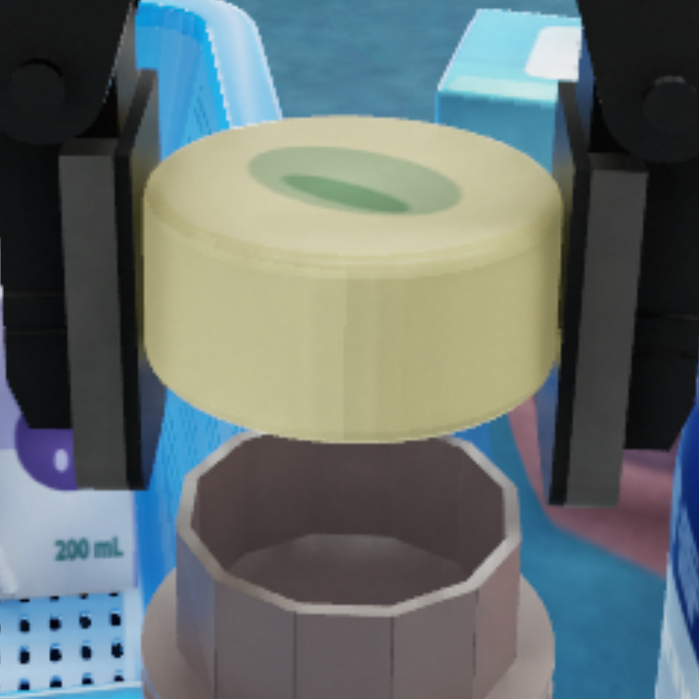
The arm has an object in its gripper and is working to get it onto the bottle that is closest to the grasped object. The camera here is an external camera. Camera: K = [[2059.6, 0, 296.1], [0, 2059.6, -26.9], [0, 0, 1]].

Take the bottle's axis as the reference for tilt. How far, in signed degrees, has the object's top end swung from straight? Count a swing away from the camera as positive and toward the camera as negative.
+5°
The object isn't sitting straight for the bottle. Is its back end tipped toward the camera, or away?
Away
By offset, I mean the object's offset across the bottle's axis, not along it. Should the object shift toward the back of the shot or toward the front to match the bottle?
Toward the front
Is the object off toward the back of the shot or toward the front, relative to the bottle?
Toward the back
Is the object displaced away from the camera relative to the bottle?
Yes
